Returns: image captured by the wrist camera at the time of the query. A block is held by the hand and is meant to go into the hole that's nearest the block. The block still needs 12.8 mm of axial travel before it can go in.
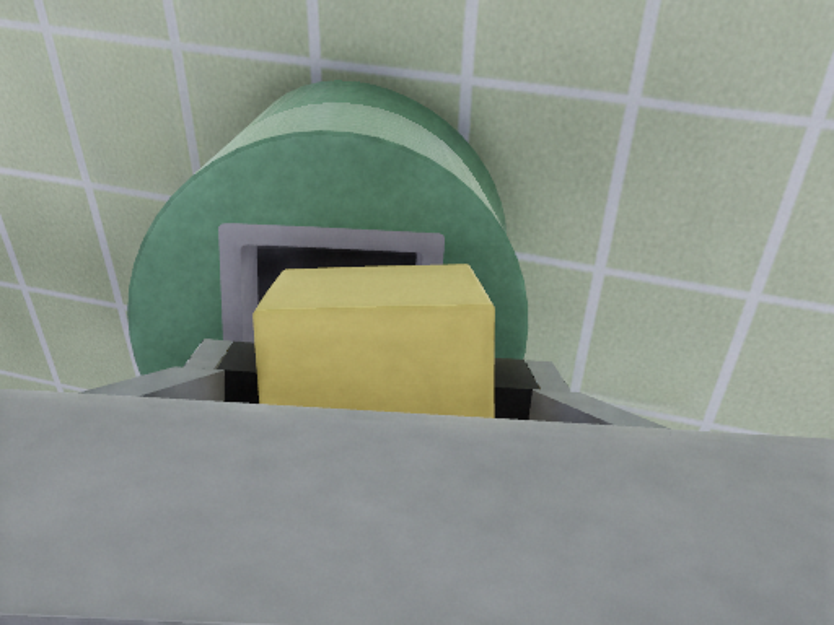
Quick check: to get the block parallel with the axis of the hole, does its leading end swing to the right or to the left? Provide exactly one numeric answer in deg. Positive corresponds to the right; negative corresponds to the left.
+0.3

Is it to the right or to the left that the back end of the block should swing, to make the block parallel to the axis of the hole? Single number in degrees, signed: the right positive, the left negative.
-0.3

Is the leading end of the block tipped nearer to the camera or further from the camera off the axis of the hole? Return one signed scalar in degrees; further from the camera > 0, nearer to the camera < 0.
+8.9

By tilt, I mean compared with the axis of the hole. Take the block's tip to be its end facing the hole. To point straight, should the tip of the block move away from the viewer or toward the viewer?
toward

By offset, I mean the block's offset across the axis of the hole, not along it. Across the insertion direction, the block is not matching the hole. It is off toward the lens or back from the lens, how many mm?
Toward the lens, 1.4 mm.

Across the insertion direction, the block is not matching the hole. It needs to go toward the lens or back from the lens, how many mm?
Back from the lens, 1.4 mm.

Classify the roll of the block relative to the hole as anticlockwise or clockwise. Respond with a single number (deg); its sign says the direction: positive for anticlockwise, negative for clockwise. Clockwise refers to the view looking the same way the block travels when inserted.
+4.2

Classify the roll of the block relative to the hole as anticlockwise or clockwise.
anticlockwise

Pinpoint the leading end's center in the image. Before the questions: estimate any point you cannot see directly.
(379, 357)

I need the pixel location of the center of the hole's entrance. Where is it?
(330, 333)

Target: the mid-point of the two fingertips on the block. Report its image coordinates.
(377, 388)

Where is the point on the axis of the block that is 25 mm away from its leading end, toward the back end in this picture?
(381, 403)

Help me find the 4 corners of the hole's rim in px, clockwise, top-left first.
(240, 244), (423, 252), (412, 414), (244, 408)

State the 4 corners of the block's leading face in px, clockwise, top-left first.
(281, 268), (469, 262), (470, 441), (292, 449)

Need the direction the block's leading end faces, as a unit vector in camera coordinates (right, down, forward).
[-0.06, -0.22, 0.97]

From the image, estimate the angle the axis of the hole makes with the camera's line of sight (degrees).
23.6°

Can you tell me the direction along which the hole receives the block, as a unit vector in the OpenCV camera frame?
[-0.04, -0.37, 0.93]

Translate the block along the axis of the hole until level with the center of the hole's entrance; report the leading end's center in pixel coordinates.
(379, 330)
